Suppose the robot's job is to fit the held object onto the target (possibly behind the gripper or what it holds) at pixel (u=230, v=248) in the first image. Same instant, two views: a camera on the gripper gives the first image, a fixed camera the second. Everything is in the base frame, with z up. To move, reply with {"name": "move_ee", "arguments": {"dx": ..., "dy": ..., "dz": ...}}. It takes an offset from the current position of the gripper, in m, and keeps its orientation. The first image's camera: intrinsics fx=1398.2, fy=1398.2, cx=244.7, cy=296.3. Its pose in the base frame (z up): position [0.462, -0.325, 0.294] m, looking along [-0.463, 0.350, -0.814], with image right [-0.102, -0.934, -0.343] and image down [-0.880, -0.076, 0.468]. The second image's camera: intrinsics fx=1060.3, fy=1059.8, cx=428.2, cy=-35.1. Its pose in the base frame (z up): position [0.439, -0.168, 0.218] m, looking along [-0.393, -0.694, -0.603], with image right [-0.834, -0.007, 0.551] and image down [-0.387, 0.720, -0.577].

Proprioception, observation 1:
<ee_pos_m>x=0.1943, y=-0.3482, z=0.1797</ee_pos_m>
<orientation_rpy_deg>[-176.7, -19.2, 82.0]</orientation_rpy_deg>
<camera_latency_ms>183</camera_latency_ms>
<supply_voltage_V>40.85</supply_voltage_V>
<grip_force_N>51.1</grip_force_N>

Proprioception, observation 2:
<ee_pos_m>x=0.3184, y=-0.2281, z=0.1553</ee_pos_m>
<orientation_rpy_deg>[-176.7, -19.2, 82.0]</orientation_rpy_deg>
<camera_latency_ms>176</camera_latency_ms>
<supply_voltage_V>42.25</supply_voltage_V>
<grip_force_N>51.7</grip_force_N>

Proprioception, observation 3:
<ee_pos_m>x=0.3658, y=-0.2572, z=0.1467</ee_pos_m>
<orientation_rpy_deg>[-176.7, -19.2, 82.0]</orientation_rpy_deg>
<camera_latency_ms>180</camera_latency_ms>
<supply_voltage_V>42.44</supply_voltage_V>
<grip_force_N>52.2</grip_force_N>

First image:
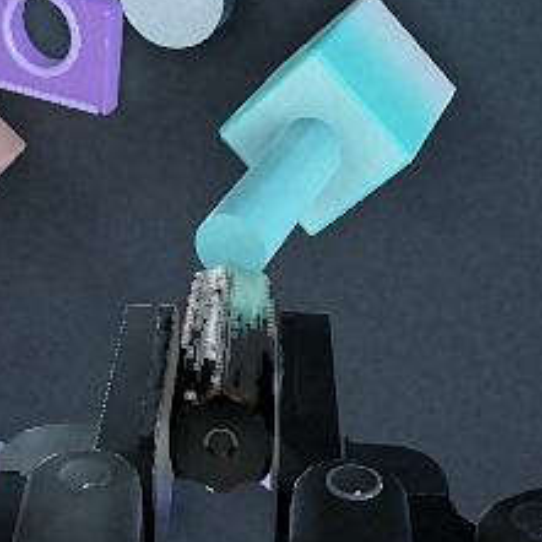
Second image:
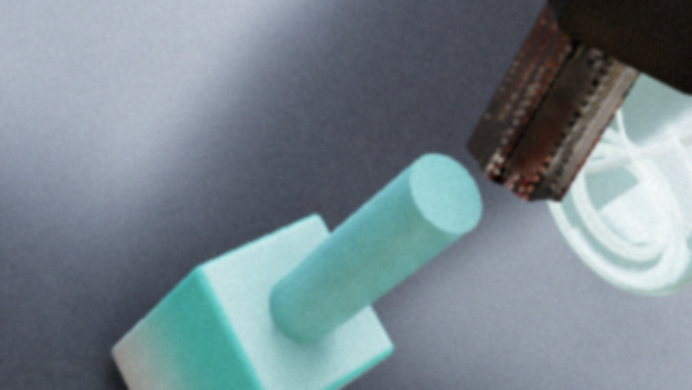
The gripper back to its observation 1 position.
{"name": "move_ee", "arguments": {"dx": -0.1715, "dy": -0.0910, "dz": 0.0330}}
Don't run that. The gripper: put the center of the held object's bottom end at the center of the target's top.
{"name": "move_ee", "arguments": {"dx": 0.0060, "dy": 0.0024, "dz": -0.0082}}
